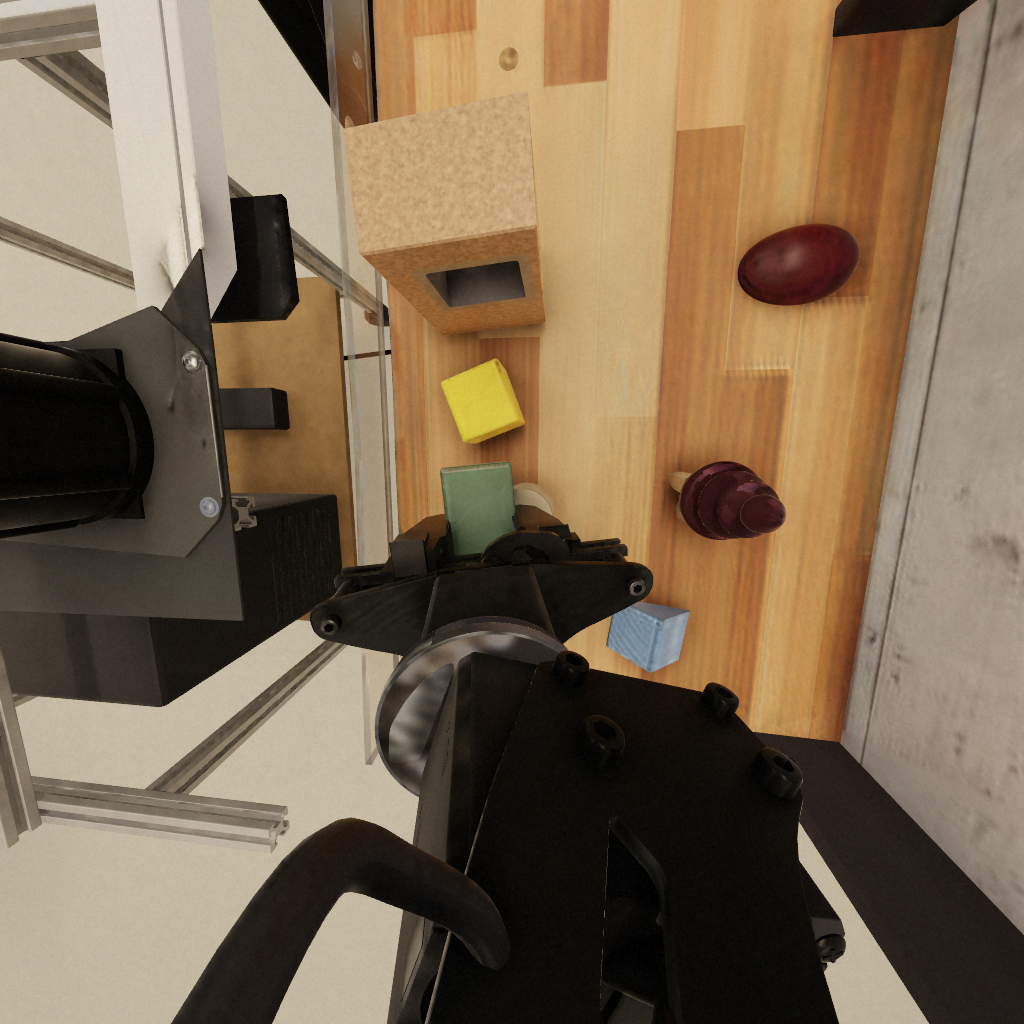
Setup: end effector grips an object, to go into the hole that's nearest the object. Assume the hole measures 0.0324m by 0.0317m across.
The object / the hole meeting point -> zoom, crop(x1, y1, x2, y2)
crop(170, 120, 660, 610)
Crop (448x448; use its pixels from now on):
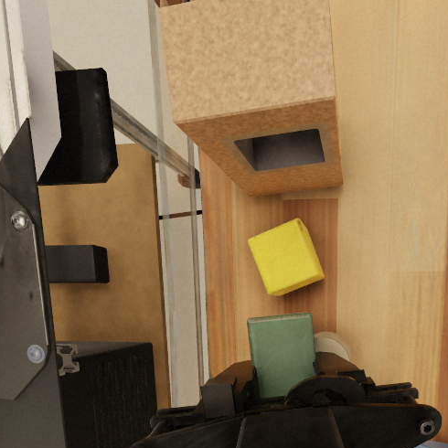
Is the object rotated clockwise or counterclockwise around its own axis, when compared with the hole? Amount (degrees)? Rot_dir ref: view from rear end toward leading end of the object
clockwise, 9 degrees
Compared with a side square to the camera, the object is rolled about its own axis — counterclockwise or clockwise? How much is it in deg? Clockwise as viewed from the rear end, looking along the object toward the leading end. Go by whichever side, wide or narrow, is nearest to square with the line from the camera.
counterclockwise, 3 degrees
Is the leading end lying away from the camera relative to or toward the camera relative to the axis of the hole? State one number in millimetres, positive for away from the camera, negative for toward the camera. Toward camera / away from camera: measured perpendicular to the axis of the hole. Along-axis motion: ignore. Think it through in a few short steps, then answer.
Leading end at [280, 314], hole at [283, 152]
Gap along the axis ≈ 66.5 mm
Pushed straight in, it lands at [266, 169]
Its miss has a component of 15.9 px away from the camera
Scale that way ≈ 0.94 px/mm
Offset = 15.9 / 0.94 = 16.9 mm
So: 16.9
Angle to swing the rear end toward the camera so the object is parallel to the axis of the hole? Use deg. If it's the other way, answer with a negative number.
-1
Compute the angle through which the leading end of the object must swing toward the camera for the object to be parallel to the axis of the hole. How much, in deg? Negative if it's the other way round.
1
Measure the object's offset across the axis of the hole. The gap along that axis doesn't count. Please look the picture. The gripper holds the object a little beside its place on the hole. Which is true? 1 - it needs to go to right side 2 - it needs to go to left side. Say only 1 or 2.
1
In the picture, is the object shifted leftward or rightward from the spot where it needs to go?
It's shifted leftward.
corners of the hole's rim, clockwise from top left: [232, 140], [318, 128], [325, 161], [255, 171]
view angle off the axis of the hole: 68 degrees
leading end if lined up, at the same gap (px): [297, 314]
